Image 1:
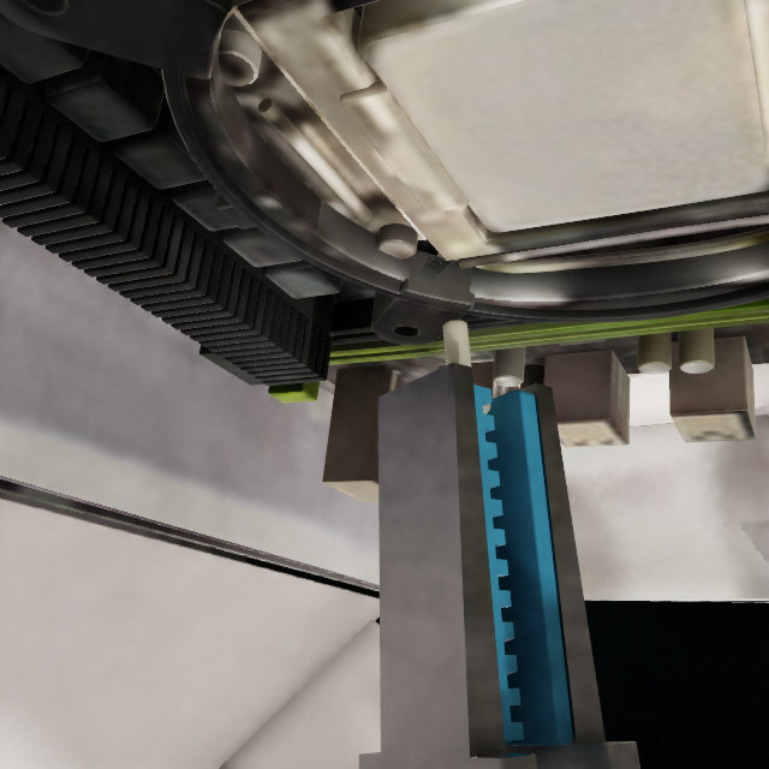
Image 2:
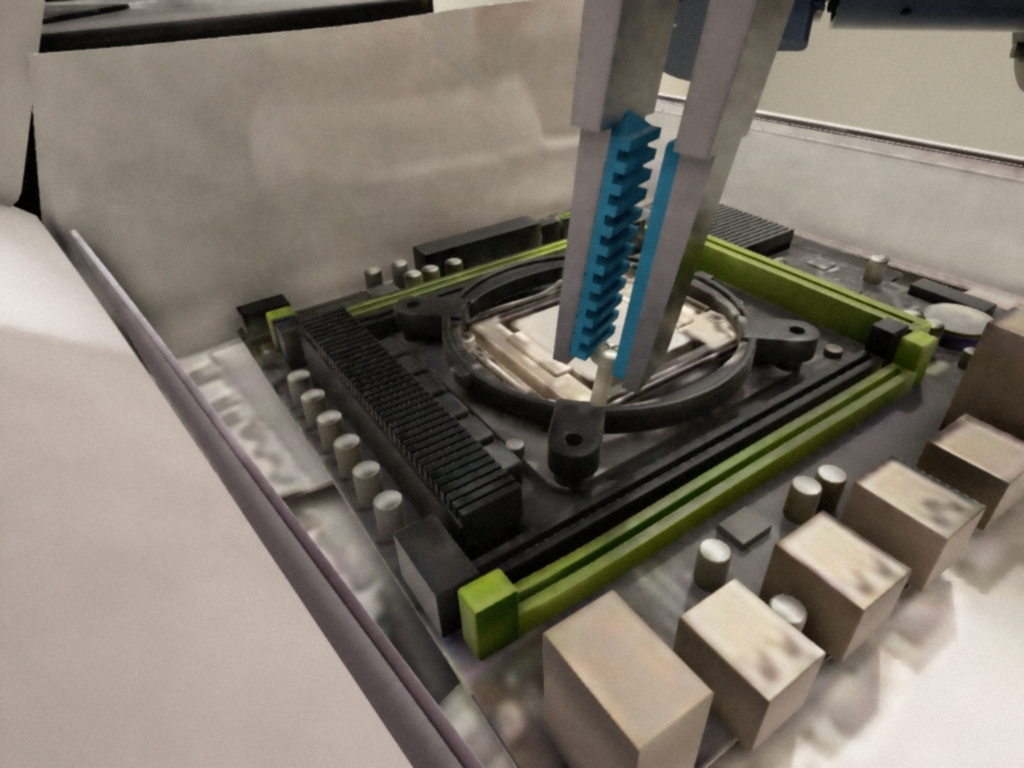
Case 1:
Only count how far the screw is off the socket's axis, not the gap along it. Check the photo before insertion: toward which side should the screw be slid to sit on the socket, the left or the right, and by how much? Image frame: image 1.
The left, 7.7 mm
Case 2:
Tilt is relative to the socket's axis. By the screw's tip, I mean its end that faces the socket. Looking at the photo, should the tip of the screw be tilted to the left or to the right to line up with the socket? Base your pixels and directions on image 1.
To the right.
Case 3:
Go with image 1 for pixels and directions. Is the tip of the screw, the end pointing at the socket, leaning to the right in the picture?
No
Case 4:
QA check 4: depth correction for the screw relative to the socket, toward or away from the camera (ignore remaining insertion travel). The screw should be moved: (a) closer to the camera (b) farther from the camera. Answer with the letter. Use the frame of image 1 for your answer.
b
